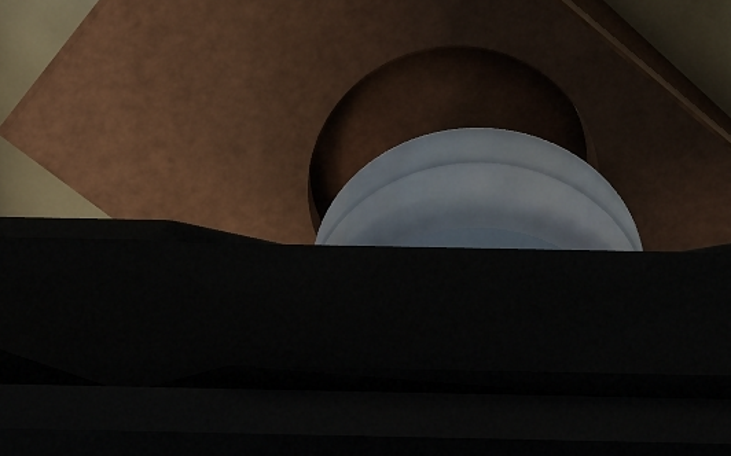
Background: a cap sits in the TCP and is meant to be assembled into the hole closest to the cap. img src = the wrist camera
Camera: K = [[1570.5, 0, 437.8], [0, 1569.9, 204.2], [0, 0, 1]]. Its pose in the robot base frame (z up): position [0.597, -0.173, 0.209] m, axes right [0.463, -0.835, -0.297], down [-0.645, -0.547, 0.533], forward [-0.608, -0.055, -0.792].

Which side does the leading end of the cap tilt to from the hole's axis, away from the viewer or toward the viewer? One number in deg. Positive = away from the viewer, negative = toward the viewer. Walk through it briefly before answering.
If it were straight, the cap would be seen about 20° from end-on
It's seen about 29° from end-on
Its tail end leans 29 - 20 = 9° away from the viewer, so its leading end points toward the viewer
So: -9
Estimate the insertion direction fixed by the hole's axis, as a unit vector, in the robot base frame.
[-0.42, 0.15, -0.89]
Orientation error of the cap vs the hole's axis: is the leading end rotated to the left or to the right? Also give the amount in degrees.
Right, 7°
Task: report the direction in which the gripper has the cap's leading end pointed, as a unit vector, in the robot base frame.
[-0.24, 0.18, -0.95]
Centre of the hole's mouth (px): [454, 189]
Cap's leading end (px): [477, 277]
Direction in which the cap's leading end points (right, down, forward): [0.02, -0.45, 0.89]
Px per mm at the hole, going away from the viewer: 6.5
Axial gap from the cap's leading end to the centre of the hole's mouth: 38.2 mm
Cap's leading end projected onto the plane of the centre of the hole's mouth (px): [456, 191]
